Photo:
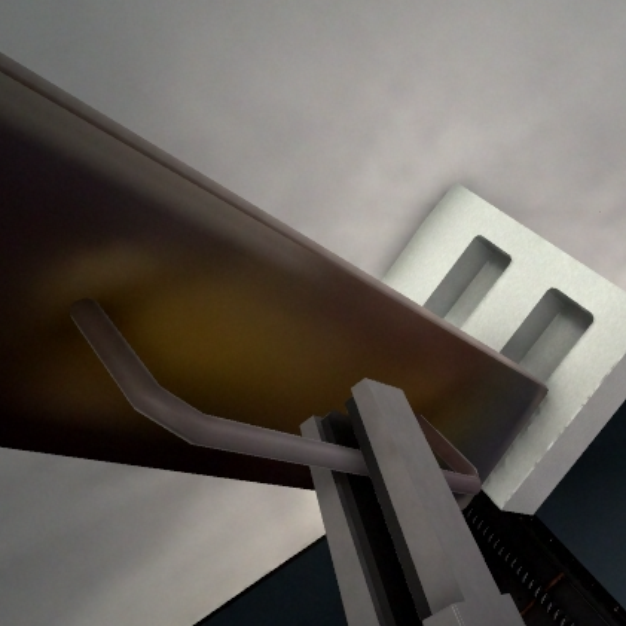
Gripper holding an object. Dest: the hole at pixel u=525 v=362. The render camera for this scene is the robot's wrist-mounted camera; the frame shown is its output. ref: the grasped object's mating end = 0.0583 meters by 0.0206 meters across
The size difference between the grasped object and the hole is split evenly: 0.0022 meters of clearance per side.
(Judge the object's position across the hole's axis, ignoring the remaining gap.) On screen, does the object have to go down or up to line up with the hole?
Up

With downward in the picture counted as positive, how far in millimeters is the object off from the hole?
+32.1 mm

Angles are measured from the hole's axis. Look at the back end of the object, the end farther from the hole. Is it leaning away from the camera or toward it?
Toward it

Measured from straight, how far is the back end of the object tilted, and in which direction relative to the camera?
2°, toward the camera

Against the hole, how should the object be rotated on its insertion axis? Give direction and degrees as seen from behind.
Clockwise 3°

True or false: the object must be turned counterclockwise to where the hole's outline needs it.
False

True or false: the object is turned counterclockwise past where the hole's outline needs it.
True
